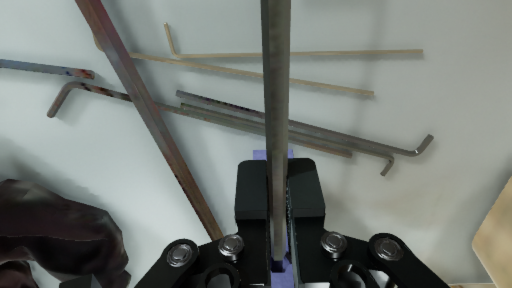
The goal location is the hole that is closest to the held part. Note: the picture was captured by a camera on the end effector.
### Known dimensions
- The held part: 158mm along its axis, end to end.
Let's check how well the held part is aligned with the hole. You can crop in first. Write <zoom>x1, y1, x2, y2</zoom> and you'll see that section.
<zoom>230, 188, 330, 288</zoom>
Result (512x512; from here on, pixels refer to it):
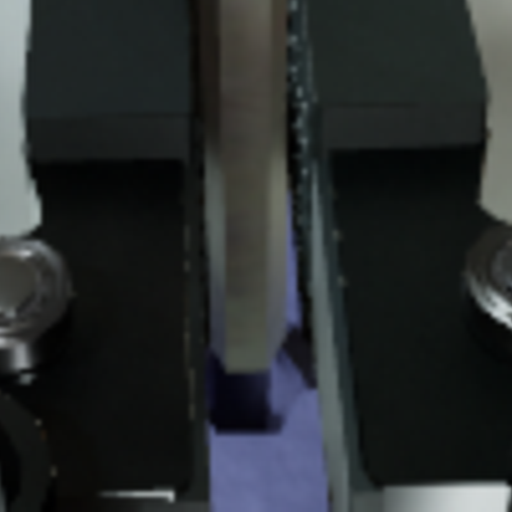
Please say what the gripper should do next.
Swing the held part's tail end 4° away from the camera, pivoting on its leading end. Then guide it straight in.
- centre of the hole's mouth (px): [245, 382]
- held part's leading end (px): [245, 343]
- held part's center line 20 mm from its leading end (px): [243, 155]
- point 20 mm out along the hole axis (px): [251, 186]
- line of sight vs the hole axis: 33°
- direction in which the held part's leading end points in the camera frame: [0.05, 0.77, 0.63]
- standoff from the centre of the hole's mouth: 4 mm
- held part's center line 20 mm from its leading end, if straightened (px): [251, 136]
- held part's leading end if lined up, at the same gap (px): [246, 343]
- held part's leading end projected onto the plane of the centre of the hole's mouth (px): [244, 381]
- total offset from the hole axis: 0 mm
